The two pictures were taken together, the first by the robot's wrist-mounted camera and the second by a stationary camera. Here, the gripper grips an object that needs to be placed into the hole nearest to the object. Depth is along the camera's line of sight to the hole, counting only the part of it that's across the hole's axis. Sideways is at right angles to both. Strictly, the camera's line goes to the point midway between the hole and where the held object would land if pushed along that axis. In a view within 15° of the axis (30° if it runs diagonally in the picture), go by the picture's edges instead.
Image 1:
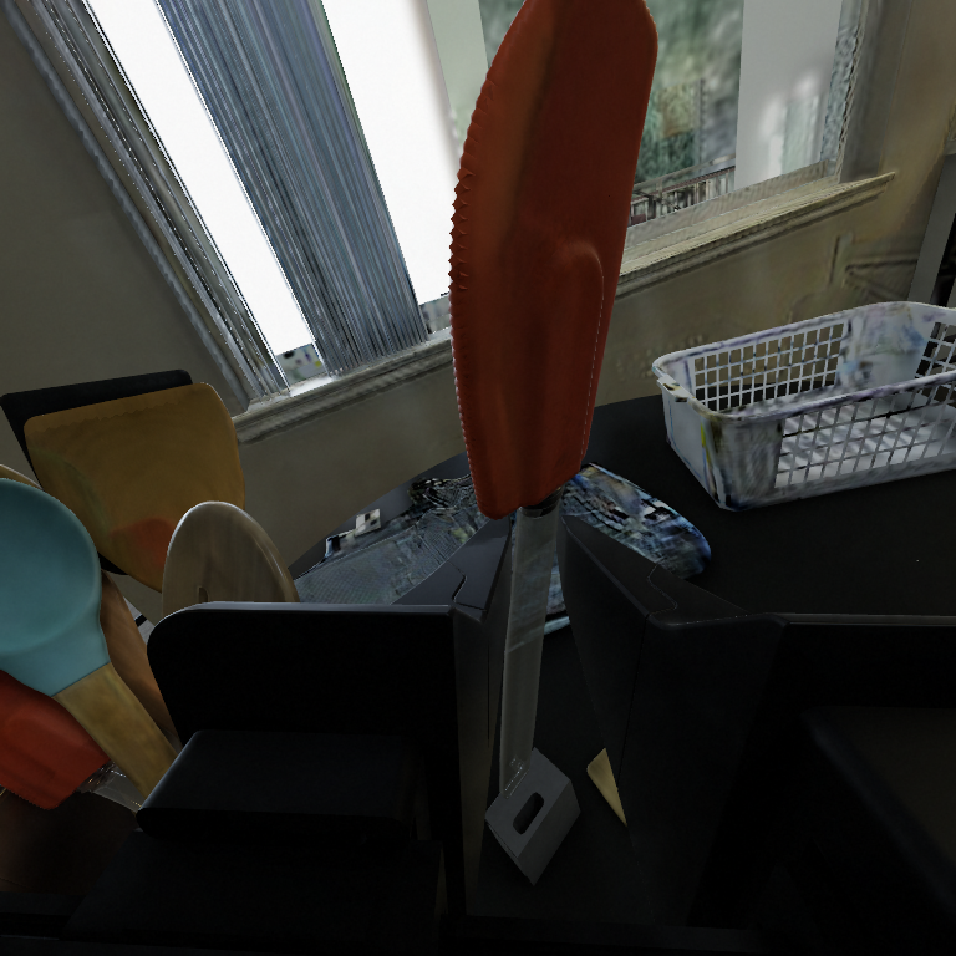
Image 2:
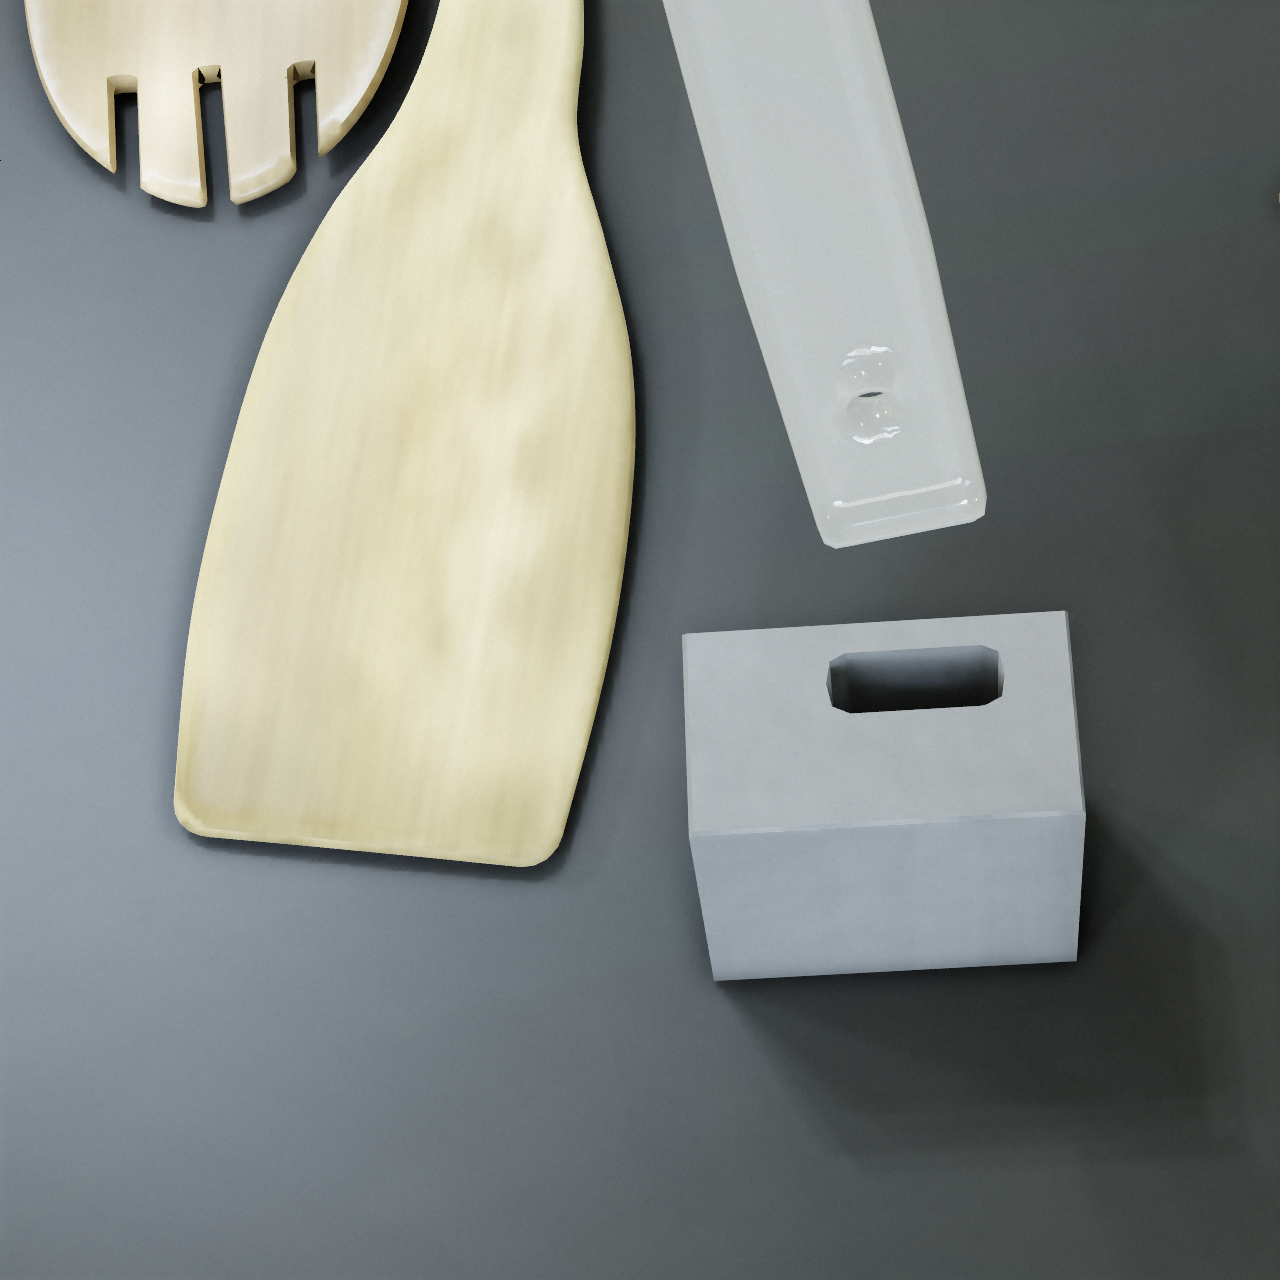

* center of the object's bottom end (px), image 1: (514, 781)
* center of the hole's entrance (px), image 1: (528, 812)
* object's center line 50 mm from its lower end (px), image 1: (518, 730)
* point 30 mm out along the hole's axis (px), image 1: (516, 787)
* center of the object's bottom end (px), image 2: (905, 521)
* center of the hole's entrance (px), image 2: (915, 679)
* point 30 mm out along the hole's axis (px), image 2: (910, 551)
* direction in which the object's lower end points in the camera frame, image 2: [0.23, 0.61, 0.76]
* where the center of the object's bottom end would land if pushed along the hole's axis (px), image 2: (911, 678)
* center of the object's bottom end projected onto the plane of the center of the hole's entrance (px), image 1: (529, 811)

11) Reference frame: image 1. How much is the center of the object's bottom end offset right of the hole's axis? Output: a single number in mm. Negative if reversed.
+0.5

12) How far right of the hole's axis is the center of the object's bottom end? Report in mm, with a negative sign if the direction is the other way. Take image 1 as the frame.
+0.5

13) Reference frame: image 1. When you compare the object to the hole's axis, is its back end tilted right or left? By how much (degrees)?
right, 12 deg

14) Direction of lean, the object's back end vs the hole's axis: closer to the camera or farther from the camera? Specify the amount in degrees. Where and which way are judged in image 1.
closer, 8 deg

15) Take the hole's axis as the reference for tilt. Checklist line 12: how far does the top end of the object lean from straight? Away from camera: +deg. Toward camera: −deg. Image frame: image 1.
-8°

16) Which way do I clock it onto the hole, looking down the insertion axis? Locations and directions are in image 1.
Clockwise

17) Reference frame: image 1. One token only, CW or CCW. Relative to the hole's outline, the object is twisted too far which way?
CCW

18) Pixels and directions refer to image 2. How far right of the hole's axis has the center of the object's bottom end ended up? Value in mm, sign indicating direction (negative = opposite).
-0.5
